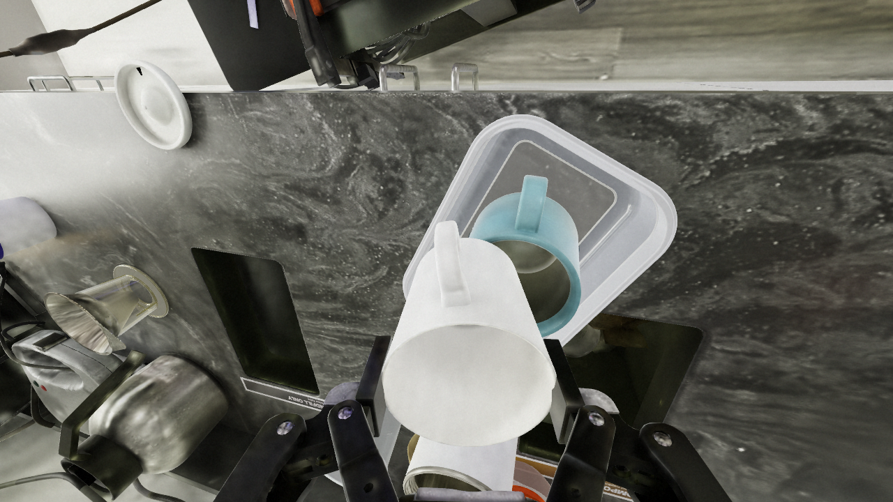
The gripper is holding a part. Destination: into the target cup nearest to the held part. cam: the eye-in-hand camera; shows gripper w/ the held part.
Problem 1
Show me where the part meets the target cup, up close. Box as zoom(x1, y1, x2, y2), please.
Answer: zoom(240, 110, 630, 500)
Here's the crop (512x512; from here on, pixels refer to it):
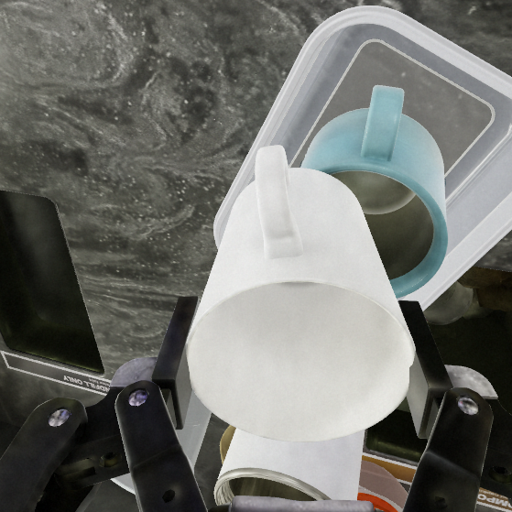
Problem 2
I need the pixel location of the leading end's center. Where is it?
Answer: (296, 228)
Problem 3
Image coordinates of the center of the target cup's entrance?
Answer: (358, 238)
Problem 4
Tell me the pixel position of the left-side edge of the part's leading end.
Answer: (230, 215)
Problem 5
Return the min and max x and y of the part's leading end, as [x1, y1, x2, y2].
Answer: [229, 167, 364, 281]
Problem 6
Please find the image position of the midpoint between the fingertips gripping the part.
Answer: (297, 302)
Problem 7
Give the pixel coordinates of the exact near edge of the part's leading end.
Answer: (310, 168)
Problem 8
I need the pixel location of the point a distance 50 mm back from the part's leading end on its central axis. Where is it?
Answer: (297, 299)
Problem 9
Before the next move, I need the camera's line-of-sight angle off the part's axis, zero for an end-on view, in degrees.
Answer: 32 degrees
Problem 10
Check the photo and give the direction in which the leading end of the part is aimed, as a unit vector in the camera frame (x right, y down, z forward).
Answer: [0.04, -0.45, 0.89]
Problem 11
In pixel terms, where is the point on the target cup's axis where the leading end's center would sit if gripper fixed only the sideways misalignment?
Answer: (356, 249)
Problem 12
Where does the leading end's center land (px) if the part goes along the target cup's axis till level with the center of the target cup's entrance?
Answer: (300, 218)
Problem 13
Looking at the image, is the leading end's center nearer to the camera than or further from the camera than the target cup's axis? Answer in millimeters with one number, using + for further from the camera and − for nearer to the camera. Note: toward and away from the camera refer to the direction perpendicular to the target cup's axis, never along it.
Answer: -0.9
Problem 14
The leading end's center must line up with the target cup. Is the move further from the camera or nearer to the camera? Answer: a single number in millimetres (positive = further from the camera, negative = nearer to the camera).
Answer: 0.9
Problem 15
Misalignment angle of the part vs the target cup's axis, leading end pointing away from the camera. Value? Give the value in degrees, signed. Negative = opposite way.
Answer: 5
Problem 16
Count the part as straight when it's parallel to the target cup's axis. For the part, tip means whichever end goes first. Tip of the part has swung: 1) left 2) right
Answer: 1
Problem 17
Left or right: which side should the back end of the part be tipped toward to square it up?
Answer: Left
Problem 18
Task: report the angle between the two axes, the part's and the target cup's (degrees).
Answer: 14 degrees
